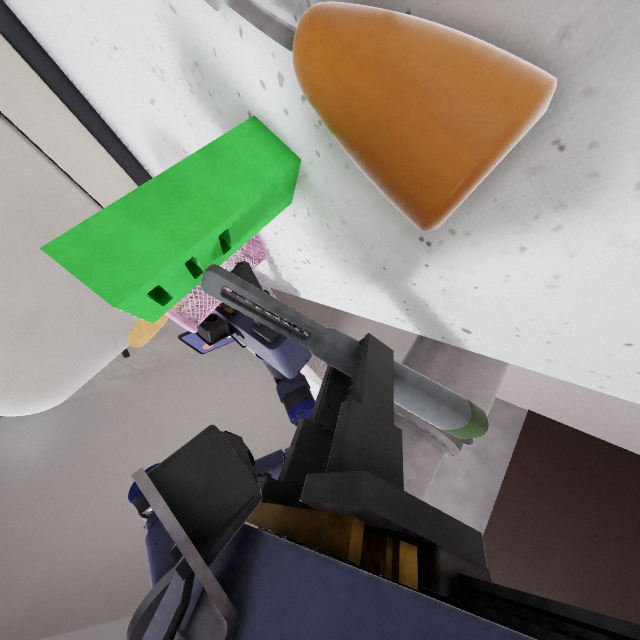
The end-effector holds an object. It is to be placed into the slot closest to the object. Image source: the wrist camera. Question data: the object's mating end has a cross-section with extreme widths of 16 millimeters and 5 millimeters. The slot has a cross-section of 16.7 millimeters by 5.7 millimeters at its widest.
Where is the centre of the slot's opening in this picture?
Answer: (195, 267)
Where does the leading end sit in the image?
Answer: (204, 275)
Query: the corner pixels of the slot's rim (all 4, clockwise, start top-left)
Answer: (184, 263), (195, 254), (204, 271), (194, 279)
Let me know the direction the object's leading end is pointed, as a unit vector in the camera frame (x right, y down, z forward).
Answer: [-0.83, -0.49, -0.27]
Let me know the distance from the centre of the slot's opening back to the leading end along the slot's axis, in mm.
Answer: 5
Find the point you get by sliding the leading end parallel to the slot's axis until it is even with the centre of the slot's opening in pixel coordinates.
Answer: (195, 267)
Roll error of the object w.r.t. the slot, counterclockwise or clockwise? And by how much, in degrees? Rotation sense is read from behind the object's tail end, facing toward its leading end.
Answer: 26° clockwise
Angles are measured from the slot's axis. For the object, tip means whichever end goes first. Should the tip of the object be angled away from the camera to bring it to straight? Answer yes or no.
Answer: yes
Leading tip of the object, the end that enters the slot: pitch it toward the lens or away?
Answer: Away
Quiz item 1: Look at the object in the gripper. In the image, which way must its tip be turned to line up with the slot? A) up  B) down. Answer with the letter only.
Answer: A
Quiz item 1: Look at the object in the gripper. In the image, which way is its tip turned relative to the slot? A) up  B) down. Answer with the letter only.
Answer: B
